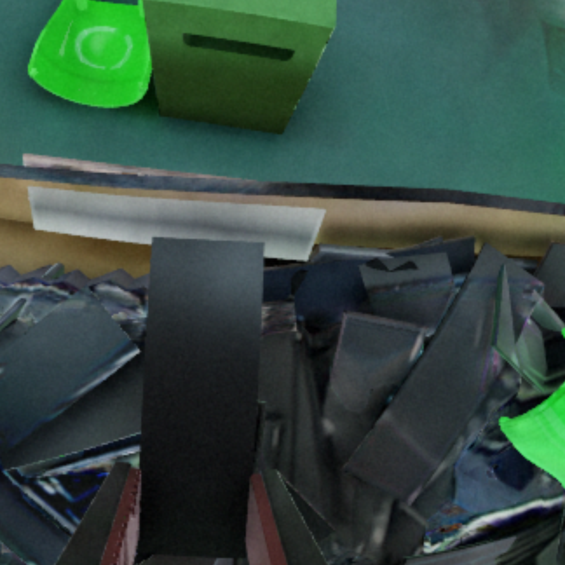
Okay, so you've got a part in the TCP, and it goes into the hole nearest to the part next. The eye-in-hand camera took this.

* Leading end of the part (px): (208, 240)
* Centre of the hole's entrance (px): (237, 47)
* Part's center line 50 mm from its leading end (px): (198, 418)
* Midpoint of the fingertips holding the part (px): (193, 506)
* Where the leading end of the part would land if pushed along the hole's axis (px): (238, 42)
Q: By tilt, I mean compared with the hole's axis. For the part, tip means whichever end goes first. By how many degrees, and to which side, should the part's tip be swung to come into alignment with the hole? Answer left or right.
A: 6 degrees, right
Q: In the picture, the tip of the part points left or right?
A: left
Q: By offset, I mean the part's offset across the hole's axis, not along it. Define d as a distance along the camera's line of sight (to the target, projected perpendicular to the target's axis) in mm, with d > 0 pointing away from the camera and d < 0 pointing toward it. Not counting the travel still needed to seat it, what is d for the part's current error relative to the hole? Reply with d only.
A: -2.8
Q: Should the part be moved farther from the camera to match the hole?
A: Yes
